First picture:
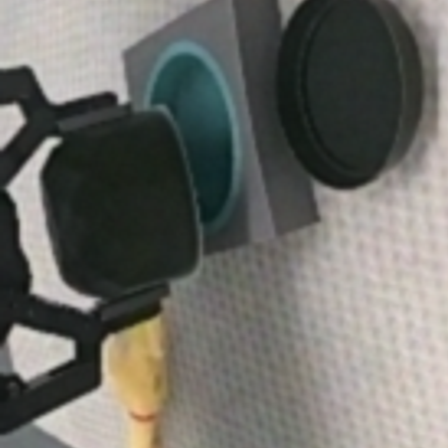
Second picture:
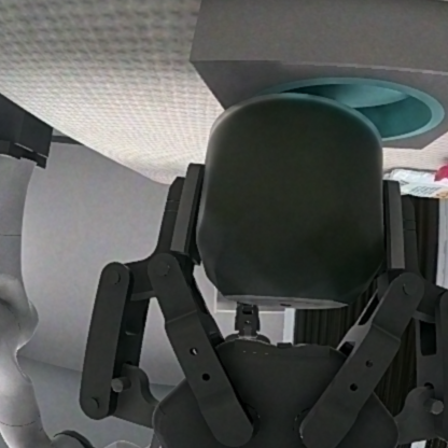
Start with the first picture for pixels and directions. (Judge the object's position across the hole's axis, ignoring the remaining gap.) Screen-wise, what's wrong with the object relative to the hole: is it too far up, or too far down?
It's too far down on the screen.

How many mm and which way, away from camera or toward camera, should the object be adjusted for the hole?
3.8 mm away from the camera.

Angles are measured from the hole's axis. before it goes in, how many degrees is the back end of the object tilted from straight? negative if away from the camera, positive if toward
-19°

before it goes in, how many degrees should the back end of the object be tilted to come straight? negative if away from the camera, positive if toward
+19°

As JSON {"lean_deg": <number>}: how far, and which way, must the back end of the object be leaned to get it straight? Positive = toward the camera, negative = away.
{"lean_deg": 19}
